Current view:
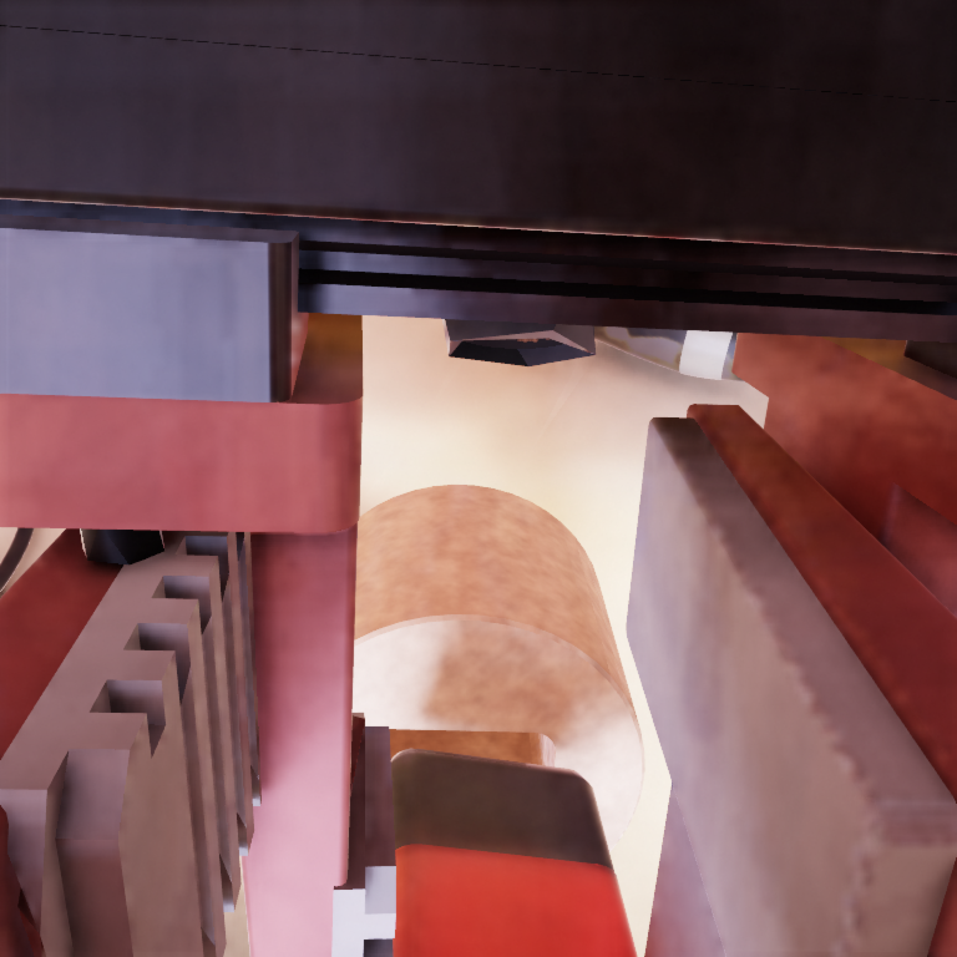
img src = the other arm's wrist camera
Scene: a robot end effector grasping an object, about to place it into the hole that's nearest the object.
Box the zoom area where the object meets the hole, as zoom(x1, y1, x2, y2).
zoom(270, 437, 790, 957)
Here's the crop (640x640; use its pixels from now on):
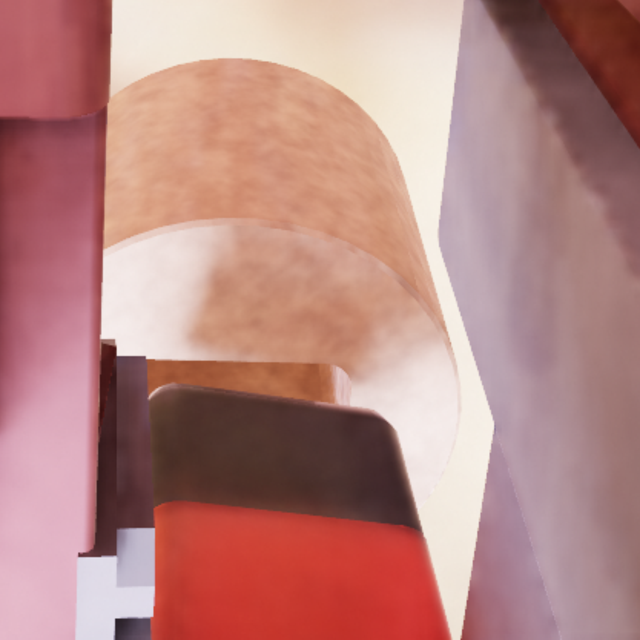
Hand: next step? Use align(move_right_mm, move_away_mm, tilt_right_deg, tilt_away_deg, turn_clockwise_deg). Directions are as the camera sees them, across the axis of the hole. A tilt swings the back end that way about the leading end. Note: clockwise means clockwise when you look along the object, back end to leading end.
align(-2.4, 9.2, -4, -5, -12)
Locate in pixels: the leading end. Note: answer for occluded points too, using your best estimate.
(255, 443)
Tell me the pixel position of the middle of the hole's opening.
(231, 421)
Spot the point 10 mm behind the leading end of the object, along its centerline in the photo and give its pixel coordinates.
(266, 525)
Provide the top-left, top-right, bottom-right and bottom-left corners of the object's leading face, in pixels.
(151, 371), (393, 403), (350, 508), (119, 481)
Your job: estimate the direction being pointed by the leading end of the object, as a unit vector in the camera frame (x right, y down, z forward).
[-0.10, -0.46, 0.88]
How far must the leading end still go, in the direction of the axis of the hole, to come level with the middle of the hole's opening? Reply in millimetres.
14.3 mm
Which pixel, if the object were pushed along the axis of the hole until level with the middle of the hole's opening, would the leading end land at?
(252, 352)
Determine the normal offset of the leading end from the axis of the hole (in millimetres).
9.5
